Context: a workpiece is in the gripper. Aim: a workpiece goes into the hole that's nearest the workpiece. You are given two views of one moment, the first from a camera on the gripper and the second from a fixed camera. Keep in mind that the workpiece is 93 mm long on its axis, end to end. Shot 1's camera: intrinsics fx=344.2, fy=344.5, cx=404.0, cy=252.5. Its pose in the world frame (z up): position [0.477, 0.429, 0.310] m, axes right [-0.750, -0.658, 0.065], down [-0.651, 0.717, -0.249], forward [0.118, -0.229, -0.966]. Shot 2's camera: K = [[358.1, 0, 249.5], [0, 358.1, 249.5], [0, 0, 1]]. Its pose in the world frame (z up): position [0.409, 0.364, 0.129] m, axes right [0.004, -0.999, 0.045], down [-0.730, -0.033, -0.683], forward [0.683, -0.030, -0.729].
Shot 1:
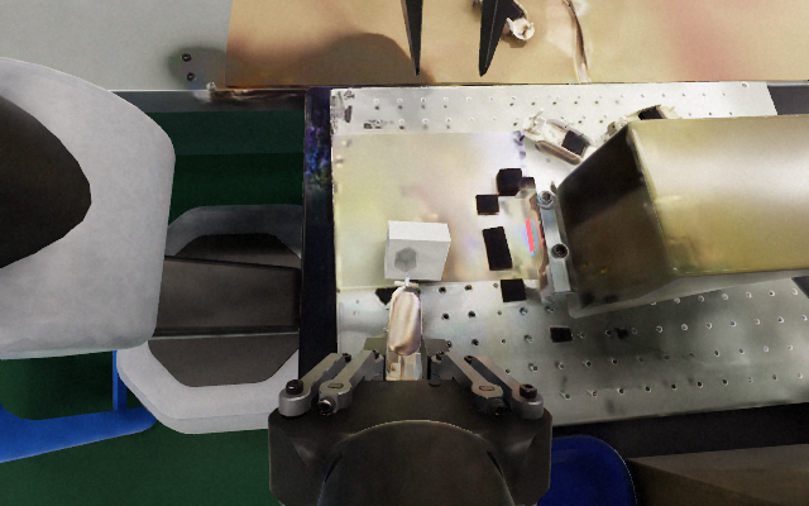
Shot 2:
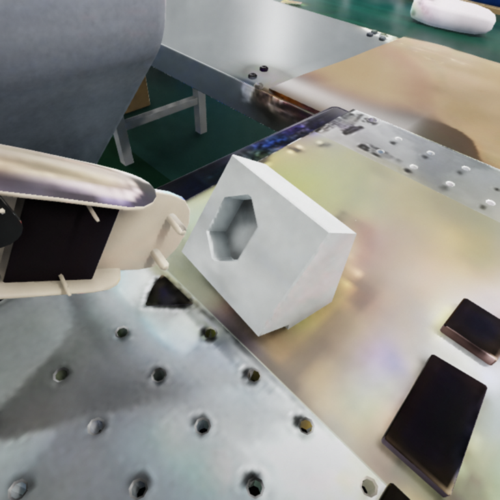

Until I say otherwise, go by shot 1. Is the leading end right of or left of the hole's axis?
left
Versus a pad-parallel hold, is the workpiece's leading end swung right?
yes
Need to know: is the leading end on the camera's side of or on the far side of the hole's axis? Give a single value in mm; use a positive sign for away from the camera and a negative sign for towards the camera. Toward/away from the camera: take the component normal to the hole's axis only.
3.6
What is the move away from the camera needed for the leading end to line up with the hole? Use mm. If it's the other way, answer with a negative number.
-3.6
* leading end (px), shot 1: [405, 281]
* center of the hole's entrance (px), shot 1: [406, 260]
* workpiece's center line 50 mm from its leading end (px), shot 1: [402, 336]
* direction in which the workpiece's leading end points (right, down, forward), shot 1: [0.04, -0.68, 0.73]
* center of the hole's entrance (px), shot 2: [230, 228]
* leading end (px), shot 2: [183, 234]
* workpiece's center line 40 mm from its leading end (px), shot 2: [52, 225]
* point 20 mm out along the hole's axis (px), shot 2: [191, 227]
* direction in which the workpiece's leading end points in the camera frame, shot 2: [0.66, 0.02, 0.75]
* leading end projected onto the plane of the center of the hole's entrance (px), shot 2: [223, 235]
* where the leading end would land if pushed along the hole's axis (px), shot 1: [404, 263]
